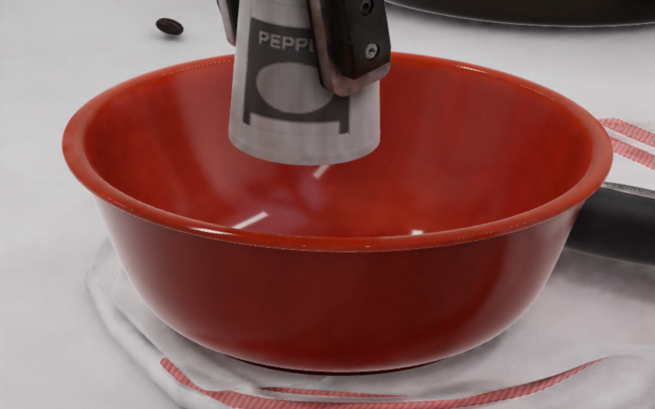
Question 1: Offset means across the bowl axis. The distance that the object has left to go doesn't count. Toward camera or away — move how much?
11.4 mm away from the camera.

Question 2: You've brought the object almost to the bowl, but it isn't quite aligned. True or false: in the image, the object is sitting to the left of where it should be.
True

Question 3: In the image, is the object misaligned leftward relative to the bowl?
Yes
